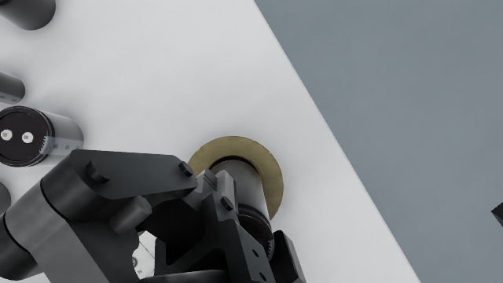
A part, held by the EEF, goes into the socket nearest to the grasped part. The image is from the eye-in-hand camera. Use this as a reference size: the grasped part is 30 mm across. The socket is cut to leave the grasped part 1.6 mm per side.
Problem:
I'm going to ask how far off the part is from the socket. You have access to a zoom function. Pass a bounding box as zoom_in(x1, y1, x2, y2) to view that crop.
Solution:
zoom_in(170, 120, 290, 240)
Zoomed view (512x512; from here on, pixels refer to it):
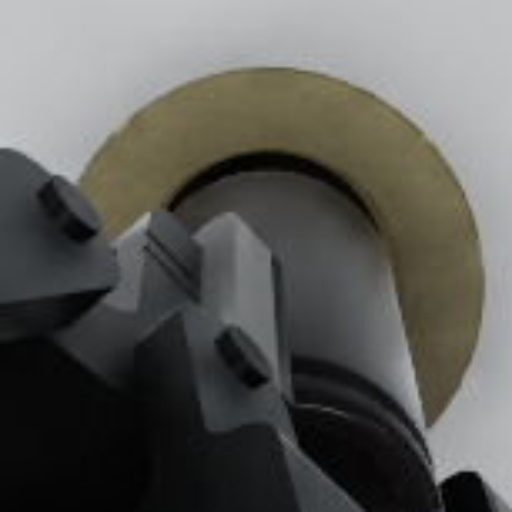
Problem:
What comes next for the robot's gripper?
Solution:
Tilt the part's rear end 18° up in the image, pivoting on its leading end. Then push it straight in.
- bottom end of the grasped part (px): (267, 286)
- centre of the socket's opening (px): (268, 285)
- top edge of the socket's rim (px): (269, 148)
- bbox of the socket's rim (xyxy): [133, 149, 403, 421]
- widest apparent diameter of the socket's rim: 274 px
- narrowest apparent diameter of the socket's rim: 269 px
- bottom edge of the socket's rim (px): (268, 422)
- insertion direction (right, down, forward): [-0.05, 0.04, 1.00]
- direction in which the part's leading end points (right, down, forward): [-0.06, -0.26, 0.96]
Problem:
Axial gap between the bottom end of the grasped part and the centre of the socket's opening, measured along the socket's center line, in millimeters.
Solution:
Can't tell exactly from nearly end-on: about 0 to 24 mm. A side view would settle it.
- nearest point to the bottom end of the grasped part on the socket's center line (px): (269, 287)
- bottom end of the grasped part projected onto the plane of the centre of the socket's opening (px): (266, 284)
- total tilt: 18°
